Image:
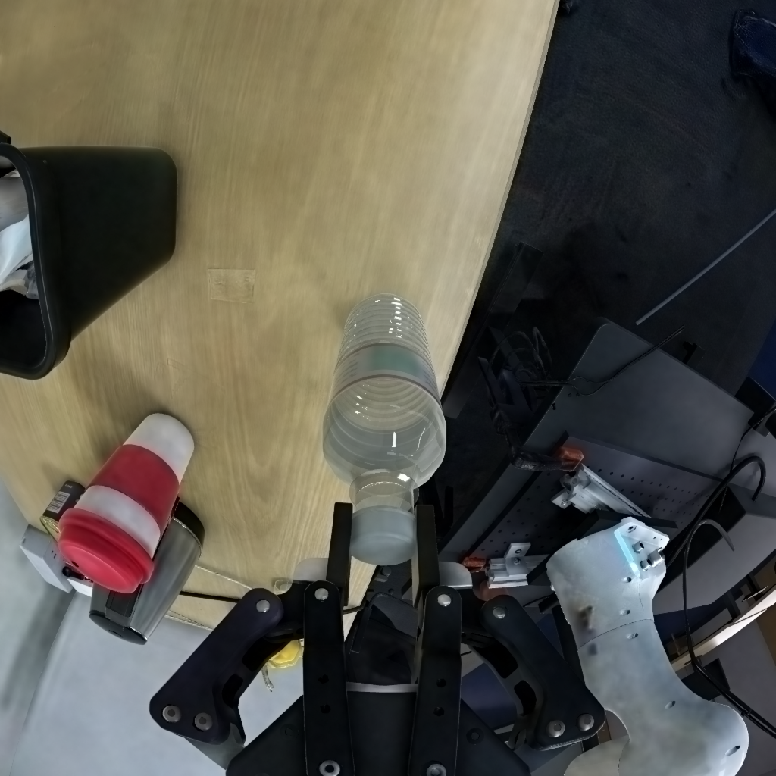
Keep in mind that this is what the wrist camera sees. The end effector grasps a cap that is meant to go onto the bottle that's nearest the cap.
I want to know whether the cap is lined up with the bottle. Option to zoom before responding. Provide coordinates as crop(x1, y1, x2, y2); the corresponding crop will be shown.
crop(330, 460, 440, 570)
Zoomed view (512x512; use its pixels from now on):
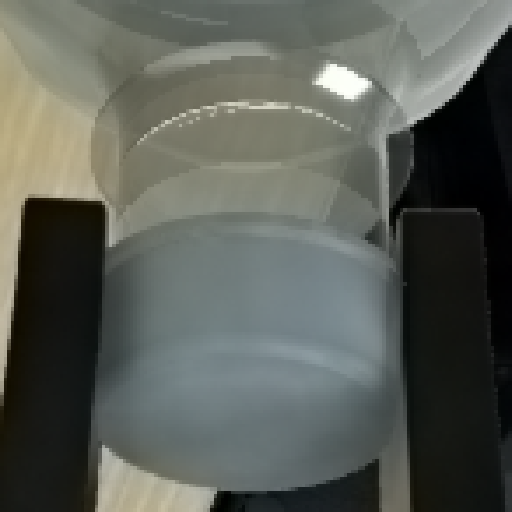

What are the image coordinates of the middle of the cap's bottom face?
(247, 305)

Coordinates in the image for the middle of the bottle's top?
(252, 192)

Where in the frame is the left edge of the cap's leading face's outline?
(80, 300)

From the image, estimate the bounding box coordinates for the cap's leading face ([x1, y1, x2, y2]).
[80, 210, 414, 386]

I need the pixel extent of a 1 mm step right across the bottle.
10.8

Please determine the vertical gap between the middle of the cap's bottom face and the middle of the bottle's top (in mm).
13.4 mm

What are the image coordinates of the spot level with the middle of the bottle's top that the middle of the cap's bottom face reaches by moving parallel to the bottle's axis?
(247, 190)

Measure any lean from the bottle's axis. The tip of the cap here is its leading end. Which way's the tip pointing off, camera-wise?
Toward the camera.

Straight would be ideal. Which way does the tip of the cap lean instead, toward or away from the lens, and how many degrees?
Toward the lens, 4°

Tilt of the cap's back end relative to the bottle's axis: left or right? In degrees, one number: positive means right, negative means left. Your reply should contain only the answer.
-1

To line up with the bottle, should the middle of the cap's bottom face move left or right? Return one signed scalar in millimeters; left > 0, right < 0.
-0.4
